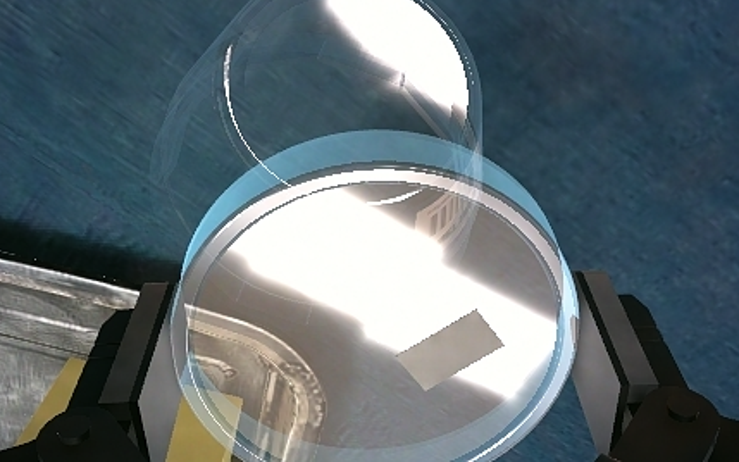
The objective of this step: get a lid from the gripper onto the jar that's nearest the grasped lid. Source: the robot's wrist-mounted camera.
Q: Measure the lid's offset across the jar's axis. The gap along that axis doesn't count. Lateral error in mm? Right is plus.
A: 20 mm
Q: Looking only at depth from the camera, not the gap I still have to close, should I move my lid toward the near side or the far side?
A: Toward the near side.
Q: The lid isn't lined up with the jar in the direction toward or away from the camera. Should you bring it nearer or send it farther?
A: Nearer
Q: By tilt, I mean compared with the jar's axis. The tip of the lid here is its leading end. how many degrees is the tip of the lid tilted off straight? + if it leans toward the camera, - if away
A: -5°
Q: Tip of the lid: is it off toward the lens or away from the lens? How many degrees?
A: Away from the lens, 5°
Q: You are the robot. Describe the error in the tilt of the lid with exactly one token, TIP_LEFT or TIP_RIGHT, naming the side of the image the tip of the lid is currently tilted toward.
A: TIP_LEFT
